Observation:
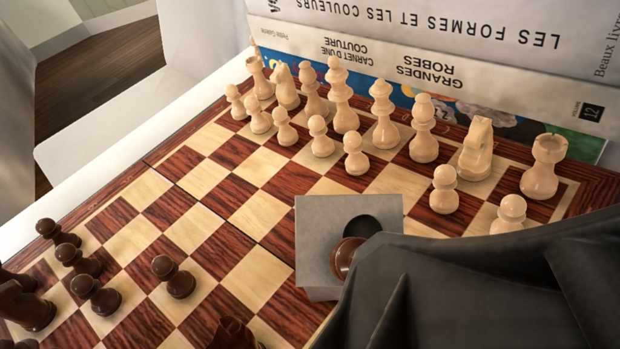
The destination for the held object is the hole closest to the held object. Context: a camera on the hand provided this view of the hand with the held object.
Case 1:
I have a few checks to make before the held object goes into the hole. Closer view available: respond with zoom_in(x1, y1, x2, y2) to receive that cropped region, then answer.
zoom_in(270, 150, 430, 310)
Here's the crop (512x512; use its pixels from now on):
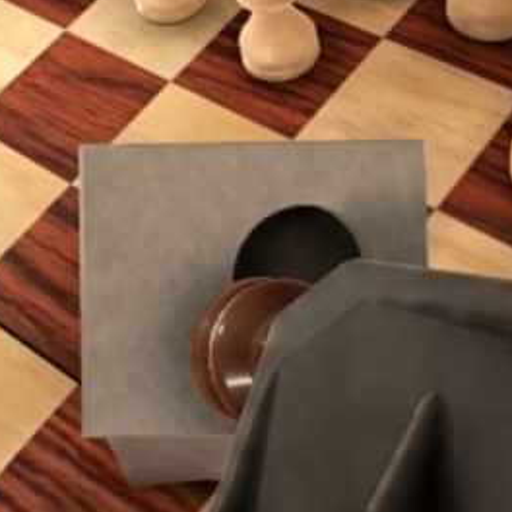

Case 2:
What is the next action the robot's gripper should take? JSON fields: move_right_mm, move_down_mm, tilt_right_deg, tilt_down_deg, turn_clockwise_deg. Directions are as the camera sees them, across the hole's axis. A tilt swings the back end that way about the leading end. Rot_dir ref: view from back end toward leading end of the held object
{"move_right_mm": 7.0, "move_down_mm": -7.7, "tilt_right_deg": -21, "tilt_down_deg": 3, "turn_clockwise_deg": 0}

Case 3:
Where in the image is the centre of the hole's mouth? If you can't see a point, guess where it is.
(308, 281)

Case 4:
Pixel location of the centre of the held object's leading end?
(257, 351)

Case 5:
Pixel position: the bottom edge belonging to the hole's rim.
(309, 358)

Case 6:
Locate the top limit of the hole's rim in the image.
(307, 204)

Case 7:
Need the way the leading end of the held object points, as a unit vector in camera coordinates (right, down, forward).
[-0.33, 0.12, 0.93]

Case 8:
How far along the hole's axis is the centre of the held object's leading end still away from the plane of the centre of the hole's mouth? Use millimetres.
Unclear when looking along the axis: probably 0 to 16 mm. A side view would settle it.

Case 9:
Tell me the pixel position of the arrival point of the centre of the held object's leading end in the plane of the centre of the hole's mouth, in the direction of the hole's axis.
(252, 344)
